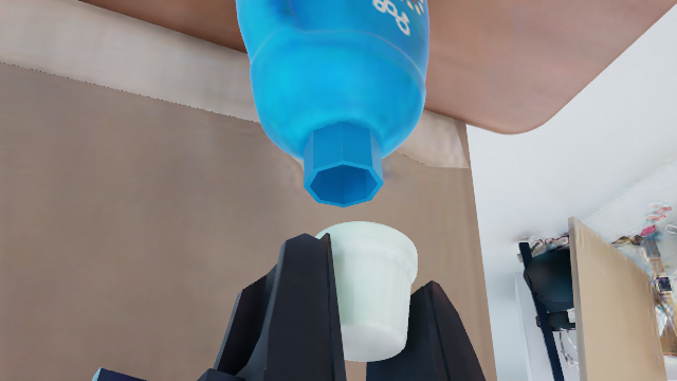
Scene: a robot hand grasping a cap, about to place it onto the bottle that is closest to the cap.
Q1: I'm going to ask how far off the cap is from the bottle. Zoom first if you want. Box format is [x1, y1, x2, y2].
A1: [170, 71, 480, 381]
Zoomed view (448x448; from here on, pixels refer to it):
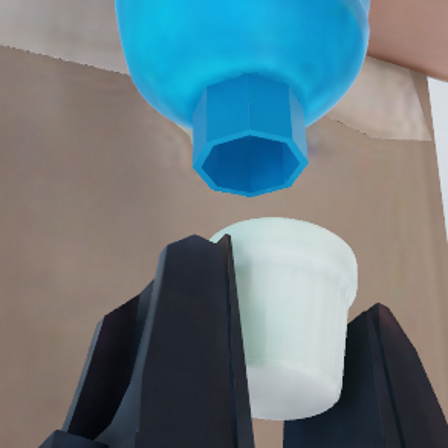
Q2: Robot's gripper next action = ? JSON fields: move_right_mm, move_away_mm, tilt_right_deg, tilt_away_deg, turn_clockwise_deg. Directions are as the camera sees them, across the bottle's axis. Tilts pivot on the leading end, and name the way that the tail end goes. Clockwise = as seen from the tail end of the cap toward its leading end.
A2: {"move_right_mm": -4.0, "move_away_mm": -2.2, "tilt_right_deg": 6, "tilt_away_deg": 5, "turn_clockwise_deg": 0}
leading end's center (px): x=278, y=260
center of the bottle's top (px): x=250, y=165
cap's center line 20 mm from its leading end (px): x=272, y=371
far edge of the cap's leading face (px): x=279, y=299
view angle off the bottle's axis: 54°
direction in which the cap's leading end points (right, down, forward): [0.08, -0.77, 0.63]
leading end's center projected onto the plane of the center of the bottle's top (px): x=273, y=171
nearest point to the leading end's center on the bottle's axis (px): x=254, y=254
